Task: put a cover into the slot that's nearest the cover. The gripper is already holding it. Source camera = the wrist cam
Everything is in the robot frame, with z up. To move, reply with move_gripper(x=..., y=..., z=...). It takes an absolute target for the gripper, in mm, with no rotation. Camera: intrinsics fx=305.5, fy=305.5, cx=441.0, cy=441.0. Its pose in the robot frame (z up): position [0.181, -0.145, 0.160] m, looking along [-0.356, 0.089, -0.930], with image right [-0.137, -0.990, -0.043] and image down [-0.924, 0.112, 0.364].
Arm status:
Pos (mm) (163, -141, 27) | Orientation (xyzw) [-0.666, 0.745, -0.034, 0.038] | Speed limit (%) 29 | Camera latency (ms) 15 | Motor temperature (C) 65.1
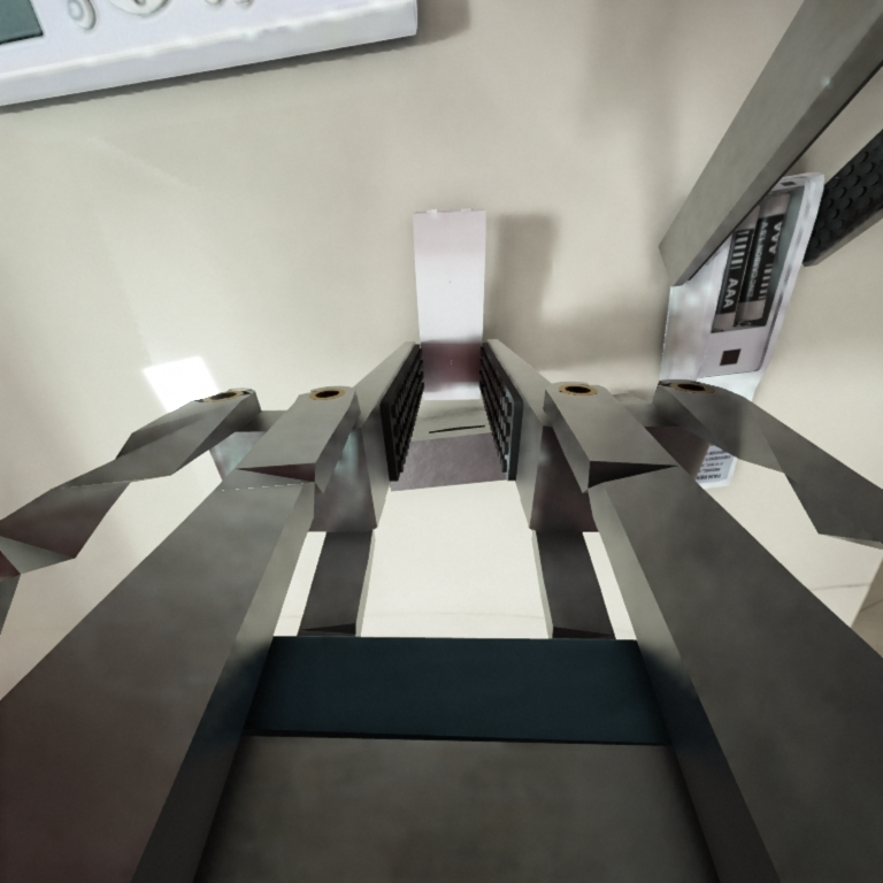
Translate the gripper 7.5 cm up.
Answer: move_gripper(x=163, y=-141, z=102)

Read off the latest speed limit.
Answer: 29%
